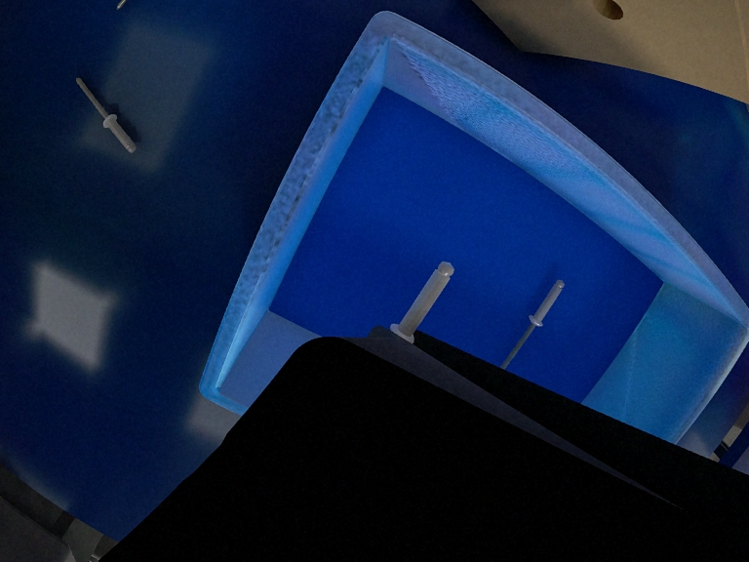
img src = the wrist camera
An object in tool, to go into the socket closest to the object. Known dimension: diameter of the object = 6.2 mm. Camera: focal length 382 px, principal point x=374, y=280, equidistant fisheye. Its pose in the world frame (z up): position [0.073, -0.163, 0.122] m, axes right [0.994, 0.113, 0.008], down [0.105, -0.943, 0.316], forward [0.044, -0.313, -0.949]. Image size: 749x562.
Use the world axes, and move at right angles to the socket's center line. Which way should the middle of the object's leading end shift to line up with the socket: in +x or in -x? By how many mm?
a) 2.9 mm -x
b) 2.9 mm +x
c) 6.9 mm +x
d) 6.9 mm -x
b
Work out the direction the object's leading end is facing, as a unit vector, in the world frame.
[0.40, 0.92, 0.01]
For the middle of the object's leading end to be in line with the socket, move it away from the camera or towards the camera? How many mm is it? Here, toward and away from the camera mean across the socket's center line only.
away, 3.1 mm
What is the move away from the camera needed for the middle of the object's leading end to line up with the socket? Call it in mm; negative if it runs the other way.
3.1
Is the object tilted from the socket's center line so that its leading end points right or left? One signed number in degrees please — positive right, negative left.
1
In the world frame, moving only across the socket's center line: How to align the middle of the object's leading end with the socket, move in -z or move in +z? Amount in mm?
-z, 2.1 mm
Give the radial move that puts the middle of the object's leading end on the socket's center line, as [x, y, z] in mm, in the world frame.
[2.9, -1.2, -2.1]
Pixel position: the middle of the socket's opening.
x=607, y=8
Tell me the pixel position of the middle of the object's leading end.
x=450, y=262
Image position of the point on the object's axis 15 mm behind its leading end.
x=409, y=324
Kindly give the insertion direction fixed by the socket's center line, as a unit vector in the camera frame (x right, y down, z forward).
[0.49, -0.83, -0.27]
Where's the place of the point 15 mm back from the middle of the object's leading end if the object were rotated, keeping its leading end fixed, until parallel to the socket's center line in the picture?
x=410, y=324
